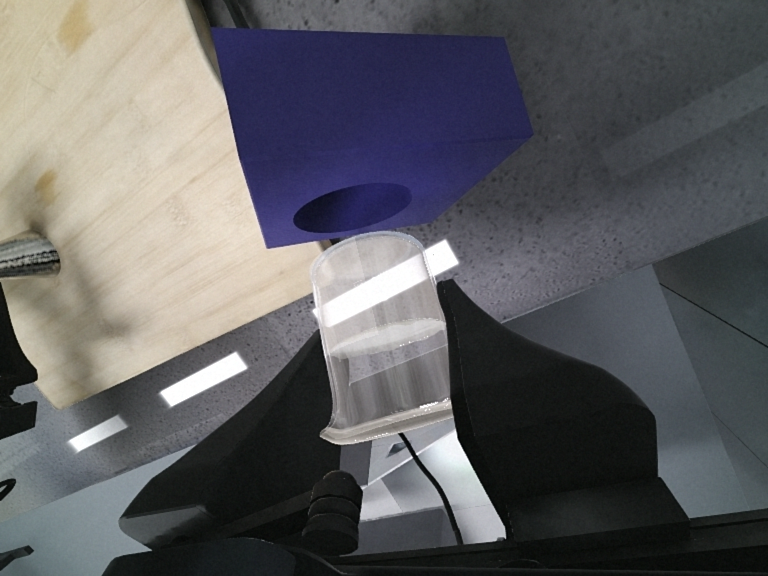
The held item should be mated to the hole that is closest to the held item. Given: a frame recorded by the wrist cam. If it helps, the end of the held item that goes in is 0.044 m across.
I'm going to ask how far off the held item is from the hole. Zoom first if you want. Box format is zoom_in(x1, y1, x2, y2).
zoom_in(160, 140, 500, 480)
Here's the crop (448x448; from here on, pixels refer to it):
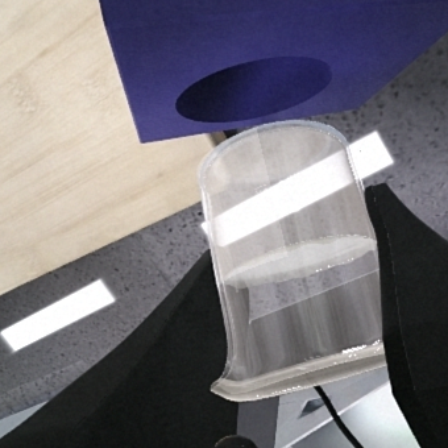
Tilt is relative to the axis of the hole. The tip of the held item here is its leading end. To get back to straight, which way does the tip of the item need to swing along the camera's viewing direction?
Toward the camera
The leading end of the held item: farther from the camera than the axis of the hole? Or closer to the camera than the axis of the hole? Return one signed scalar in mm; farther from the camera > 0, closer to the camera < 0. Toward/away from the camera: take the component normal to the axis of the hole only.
+4
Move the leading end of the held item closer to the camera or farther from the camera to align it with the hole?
Closer
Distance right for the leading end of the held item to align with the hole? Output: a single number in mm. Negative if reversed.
0
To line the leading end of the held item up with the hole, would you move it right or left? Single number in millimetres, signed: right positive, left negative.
0
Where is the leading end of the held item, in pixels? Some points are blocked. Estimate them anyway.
(271, 153)
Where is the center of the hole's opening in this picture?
(256, 94)
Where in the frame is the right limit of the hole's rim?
(332, 76)
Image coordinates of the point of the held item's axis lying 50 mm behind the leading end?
(316, 328)
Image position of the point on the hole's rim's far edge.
(261, 116)
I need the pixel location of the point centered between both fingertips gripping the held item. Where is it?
(303, 239)
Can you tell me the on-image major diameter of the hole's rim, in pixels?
161 px
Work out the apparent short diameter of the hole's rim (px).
56 px
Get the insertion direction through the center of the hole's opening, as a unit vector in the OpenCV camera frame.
[-0.24, -0.97, 0.09]
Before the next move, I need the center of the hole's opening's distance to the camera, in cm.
12.4 cm
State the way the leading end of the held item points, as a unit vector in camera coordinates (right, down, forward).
[-0.24, -0.91, 0.33]
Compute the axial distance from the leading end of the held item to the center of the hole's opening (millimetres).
17 mm
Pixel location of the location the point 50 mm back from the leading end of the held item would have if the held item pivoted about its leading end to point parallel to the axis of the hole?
(314, 324)
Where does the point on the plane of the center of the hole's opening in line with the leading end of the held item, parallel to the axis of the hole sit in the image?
(258, 98)
